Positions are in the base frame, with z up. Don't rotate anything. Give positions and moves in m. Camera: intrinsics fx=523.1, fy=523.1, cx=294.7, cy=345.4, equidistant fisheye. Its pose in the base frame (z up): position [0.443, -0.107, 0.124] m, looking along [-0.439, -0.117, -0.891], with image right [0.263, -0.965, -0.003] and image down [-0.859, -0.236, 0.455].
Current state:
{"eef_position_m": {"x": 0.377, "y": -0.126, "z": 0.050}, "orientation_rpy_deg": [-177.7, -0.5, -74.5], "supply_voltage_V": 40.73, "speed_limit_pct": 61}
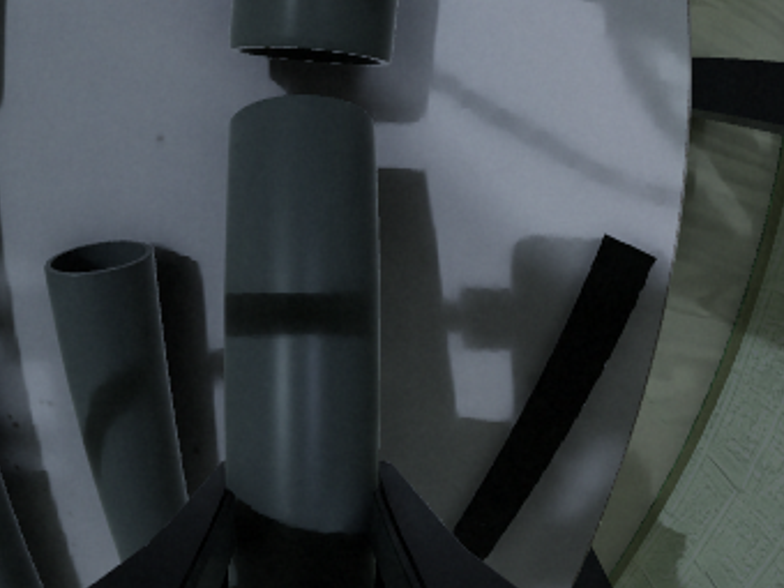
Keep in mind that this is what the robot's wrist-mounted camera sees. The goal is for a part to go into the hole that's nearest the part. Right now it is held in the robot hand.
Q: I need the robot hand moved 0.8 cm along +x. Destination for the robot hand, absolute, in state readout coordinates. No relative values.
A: {"x": 0.385, "y": -0.126, "z": 0.050}
